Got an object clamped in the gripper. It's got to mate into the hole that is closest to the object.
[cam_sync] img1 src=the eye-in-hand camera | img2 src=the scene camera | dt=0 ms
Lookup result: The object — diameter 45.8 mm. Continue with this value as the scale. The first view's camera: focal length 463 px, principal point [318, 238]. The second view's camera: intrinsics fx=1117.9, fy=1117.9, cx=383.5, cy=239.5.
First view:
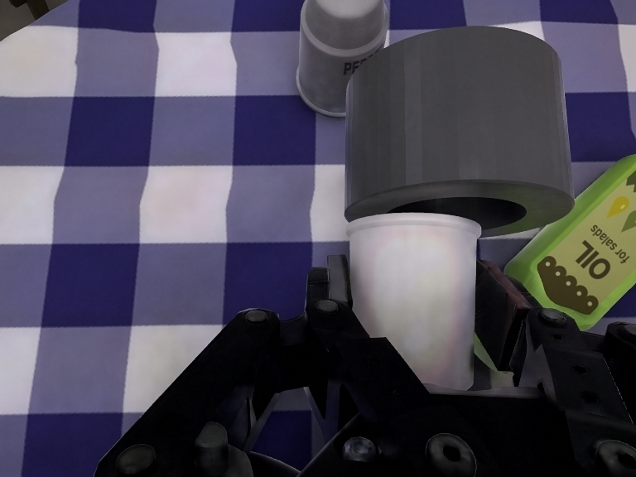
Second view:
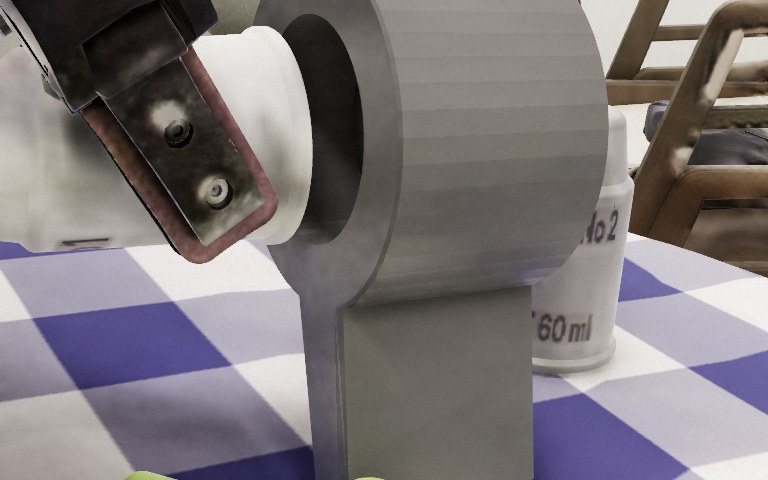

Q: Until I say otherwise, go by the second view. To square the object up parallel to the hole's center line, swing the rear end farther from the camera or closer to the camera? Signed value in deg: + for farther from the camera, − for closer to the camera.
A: -1
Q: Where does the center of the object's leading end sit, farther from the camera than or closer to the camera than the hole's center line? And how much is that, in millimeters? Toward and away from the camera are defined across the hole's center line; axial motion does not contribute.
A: Farther, 13.7 mm
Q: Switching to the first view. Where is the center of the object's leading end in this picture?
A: [411, 228]
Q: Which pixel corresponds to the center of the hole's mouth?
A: [452, 217]
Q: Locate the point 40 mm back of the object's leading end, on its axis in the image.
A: [410, 346]
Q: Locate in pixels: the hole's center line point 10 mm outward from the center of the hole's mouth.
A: [453, 246]
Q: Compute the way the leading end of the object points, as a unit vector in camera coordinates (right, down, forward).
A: [0.05, -0.98, 0.19]
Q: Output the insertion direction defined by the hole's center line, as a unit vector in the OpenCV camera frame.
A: [0.03, -0.98, 0.21]
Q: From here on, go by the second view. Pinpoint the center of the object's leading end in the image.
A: [268, 136]
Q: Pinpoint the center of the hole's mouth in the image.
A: [309, 130]
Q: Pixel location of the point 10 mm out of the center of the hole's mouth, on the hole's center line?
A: [263, 132]
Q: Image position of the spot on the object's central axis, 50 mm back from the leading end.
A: [24, 151]
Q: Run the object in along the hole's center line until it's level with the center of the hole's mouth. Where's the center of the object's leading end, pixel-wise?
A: [282, 135]
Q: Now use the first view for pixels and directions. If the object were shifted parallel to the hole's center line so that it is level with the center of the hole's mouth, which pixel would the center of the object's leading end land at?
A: [411, 219]
